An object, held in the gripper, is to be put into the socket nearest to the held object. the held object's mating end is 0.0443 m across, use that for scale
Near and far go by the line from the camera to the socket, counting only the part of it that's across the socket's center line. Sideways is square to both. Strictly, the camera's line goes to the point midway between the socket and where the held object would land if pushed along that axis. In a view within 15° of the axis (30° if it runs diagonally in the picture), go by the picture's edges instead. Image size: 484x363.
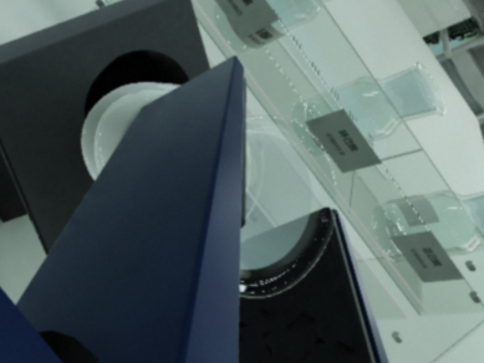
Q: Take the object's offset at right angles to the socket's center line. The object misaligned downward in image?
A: Yes
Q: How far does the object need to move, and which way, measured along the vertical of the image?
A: 10.6 mm toward the top
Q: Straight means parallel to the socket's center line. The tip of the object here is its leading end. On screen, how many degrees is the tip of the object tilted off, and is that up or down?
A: 2.6°, down
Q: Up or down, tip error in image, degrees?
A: Down 2.6°
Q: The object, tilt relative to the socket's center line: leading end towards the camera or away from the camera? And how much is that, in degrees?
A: away, 10.9 deg
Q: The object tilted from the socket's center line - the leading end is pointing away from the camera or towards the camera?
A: away
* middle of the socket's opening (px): [142, 109]
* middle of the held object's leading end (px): [137, 139]
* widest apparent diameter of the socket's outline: 122 px
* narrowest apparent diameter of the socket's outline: 105 px
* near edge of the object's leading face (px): [88, 111]
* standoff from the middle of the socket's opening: 5.7 mm
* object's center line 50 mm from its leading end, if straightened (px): [209, 188]
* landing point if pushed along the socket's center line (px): [132, 135]
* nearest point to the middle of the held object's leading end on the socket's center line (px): [148, 113]
